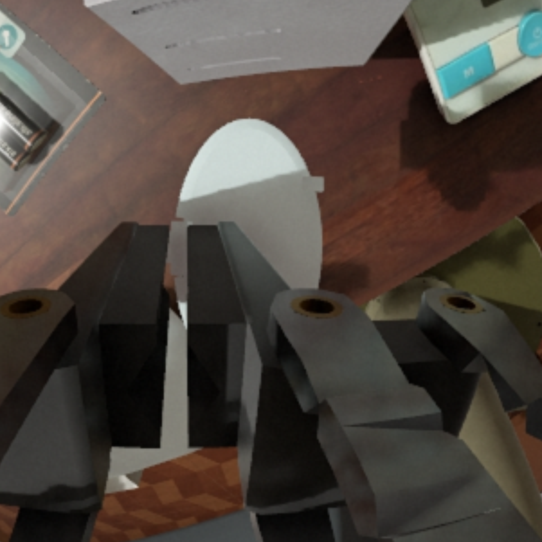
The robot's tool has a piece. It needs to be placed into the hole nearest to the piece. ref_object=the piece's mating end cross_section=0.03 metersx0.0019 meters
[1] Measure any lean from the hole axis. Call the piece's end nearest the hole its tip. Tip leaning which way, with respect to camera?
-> Away from the camera.
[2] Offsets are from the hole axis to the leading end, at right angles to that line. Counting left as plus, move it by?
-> 4.1 mm
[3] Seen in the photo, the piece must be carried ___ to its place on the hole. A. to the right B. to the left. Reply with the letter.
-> B
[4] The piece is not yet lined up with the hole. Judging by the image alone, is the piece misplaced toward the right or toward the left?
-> Toward the right
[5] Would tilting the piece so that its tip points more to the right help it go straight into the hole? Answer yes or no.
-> no
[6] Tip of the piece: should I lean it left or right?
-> Left.
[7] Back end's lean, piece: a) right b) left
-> b
